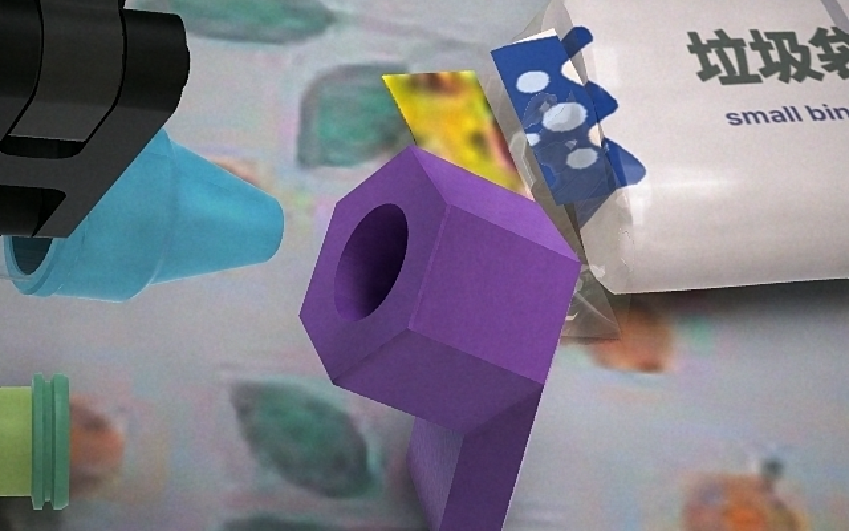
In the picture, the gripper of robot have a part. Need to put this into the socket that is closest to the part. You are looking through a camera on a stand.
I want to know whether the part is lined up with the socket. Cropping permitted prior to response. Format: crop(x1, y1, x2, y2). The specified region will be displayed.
crop(110, 80, 530, 500)
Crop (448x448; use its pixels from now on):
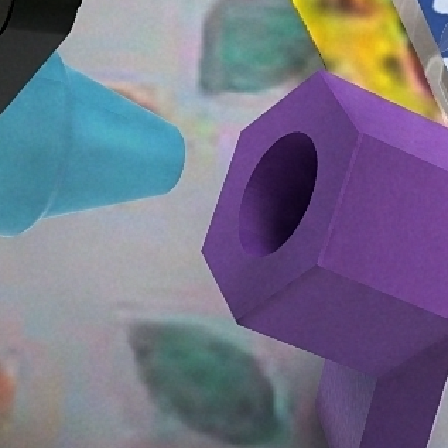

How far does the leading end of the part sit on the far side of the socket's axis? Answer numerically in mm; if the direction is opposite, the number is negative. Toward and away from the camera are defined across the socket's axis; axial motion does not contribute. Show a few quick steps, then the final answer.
Leading end at [172, 160], socket at [277, 194]
Gap along the axis ≈ 21.5 mm
Pushed straight in, it lands at [279, 205]
Its miss has a component of 6.8 px nearer to the camera
Scale that way ≈ 2.92 px/mm
Offset = 6.8 / 2.92 = 2.3 mm
Answer: -2.3

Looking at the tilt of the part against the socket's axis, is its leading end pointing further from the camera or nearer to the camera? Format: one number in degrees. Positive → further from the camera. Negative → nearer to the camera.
-1

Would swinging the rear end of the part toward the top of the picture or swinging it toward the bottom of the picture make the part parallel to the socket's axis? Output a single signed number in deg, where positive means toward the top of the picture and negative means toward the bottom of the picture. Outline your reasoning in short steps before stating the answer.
Leading end at [172, 160]
20 mm back along its center line: [57, 142]
If it were straight, that would be at [66, 115]
The difference has a component of 28.0 px toward the bottom of the picture
At about 6.38 px/mm, that's 28.0 / 6.38 = 4.4 mm
Its rear end leans asin(4.4 / 20) = 13° that way, so its leading end points toward the top of the picture
Answer: 13
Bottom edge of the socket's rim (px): [251, 256]
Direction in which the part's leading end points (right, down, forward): [0.87, 0.13, 0.48]
